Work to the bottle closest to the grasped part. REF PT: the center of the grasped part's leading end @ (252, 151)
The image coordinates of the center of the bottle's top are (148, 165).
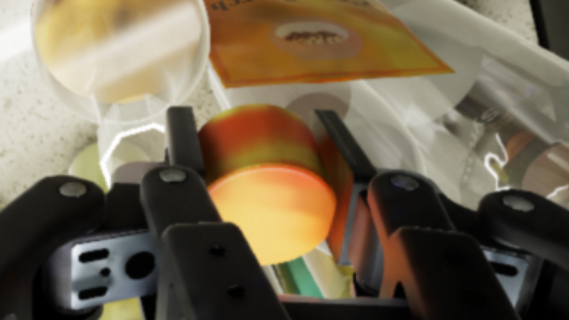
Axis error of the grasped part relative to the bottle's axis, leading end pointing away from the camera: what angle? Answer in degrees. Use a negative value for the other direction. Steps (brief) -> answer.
If it were straight, the grasped part would be seen about 33° from end-on
It's seen about 41° from end-on
Its back end leans 41 - 33 = 8° farther from the camera, so its leading end points closer to the camera
=> -8
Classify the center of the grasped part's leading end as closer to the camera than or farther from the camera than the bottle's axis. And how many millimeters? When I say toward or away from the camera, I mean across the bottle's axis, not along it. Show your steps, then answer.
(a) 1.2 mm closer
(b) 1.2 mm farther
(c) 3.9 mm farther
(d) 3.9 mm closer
Leading end at (252, 151), bottle at (148, 165)
Gap along the axis ≈ 12.0 mm
Pushed straight on, it lands at (240, 129)
Its miss has a component of 4.1 px closer to the camera
Scale that way ≈ 3.28 px/mm
Offset = 4.1 / 3.28 = 1.2 mm
=> a
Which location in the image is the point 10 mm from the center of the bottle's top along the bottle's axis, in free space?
(152, 186)
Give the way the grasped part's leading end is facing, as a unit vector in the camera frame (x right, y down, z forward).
[0.02, -0.58, 0.82]
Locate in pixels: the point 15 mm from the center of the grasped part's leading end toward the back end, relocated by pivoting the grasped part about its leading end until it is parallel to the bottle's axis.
(268, 184)
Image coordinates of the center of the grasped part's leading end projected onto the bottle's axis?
(153, 190)
